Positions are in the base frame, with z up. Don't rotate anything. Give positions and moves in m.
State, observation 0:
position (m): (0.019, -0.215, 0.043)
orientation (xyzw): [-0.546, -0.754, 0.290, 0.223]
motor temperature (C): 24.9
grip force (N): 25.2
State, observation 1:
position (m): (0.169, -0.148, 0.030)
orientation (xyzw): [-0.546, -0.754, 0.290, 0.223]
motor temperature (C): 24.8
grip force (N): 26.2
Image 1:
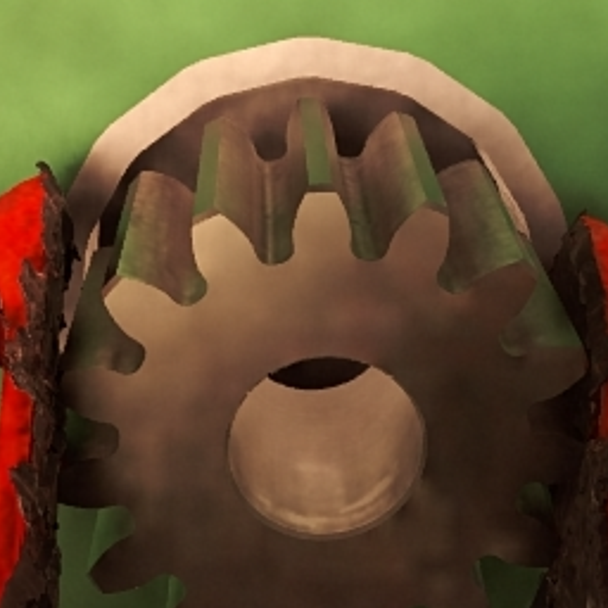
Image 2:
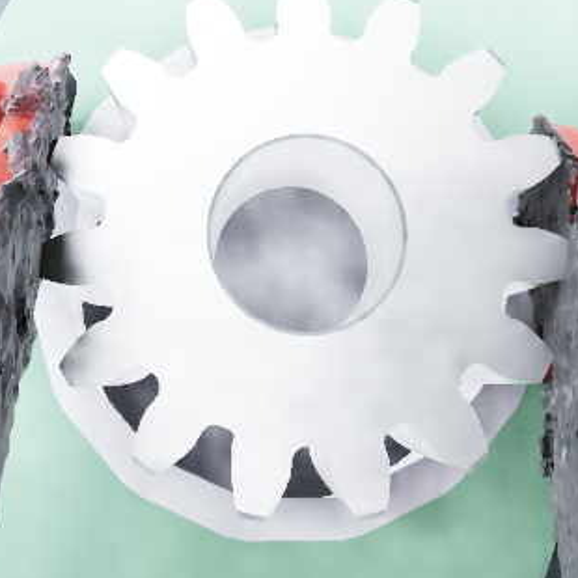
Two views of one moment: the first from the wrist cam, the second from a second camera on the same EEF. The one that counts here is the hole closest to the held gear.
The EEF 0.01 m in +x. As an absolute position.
(0.179, -0.148, 0.030)

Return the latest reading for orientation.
[-0.546, -0.754, 0.290, 0.223]

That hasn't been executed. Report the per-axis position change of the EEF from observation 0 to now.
(0.150, 0.067, -0.013)
